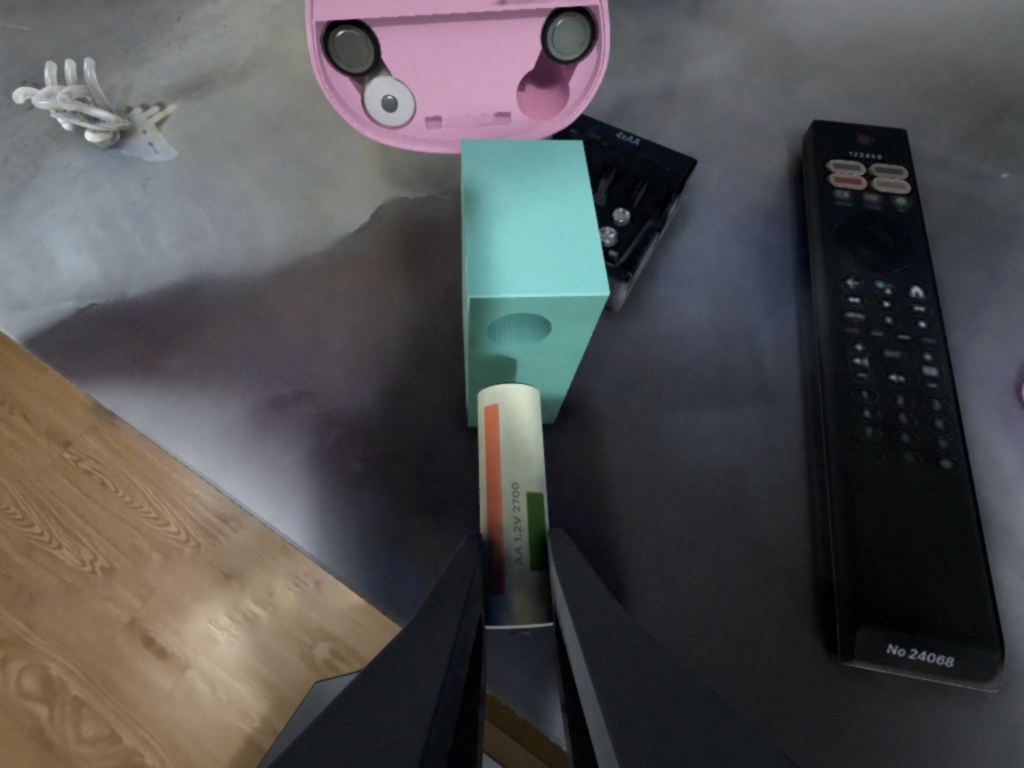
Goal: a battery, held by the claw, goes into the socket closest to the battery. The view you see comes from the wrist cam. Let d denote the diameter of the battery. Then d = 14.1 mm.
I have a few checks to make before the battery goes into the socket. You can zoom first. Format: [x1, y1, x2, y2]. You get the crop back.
[340, 160, 850, 670]
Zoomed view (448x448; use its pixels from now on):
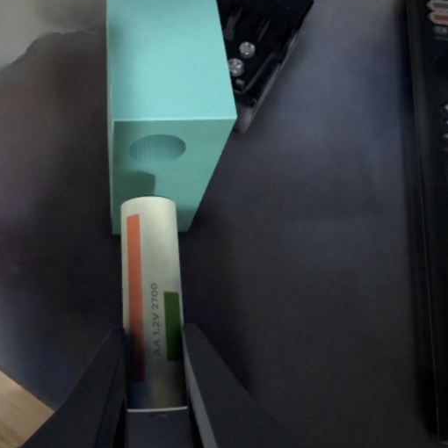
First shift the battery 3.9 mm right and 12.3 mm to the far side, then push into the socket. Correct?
Not yet. Swing the battery's rear end 3 degrees to the near side, pivoting on its leading end. Then make that move, and push it straight in.
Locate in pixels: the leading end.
[148, 203]
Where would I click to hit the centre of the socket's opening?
[157, 149]
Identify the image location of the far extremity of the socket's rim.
[158, 163]
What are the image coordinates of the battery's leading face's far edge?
[149, 213]
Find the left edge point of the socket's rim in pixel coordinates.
[128, 152]
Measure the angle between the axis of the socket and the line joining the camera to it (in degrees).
60 degrees
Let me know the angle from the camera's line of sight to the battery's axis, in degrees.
69 degrees
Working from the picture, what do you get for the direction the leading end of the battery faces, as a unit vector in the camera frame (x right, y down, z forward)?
[-0.04, -0.93, 0.37]
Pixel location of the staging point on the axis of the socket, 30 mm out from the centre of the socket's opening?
[165, 243]
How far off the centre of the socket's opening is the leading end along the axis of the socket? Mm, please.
22.9 mm
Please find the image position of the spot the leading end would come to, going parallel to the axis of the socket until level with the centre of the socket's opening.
[142, 129]
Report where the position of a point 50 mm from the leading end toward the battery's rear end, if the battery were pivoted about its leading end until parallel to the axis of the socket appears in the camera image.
[164, 415]
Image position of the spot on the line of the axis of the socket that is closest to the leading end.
[163, 219]
